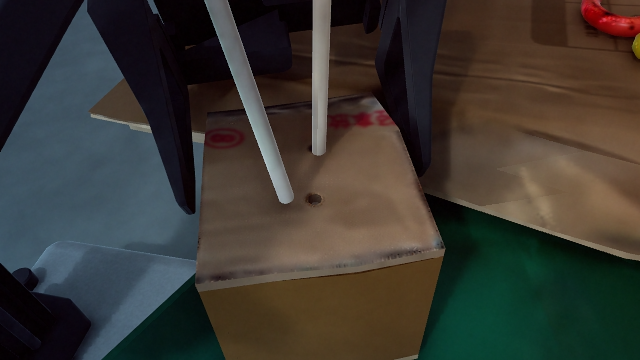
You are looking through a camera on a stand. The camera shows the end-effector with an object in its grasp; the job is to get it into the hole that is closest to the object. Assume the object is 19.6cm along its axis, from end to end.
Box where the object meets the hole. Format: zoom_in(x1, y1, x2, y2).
zoom_in(200, 100, 340, 240)
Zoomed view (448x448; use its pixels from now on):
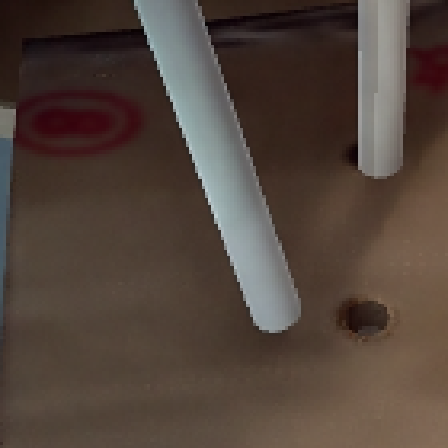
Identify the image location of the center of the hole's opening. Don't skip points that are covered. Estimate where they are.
(367, 318)
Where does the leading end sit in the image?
(279, 318)
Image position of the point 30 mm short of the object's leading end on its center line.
(192, 75)
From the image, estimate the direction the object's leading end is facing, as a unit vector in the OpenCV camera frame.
[0.19, 0.70, 0.69]
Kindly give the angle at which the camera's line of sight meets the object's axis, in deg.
45 degrees
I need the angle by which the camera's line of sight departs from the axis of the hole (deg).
41 degrees
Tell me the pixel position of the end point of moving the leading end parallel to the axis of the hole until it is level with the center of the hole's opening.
(282, 338)
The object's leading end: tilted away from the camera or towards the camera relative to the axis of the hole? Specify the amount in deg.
Towards, 3 degrees
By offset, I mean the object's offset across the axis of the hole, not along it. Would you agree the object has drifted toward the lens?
Yes
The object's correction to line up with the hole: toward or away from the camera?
Away
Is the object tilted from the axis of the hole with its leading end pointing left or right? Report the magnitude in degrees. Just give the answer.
Right, 7 degrees
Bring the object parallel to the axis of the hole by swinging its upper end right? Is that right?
Yes
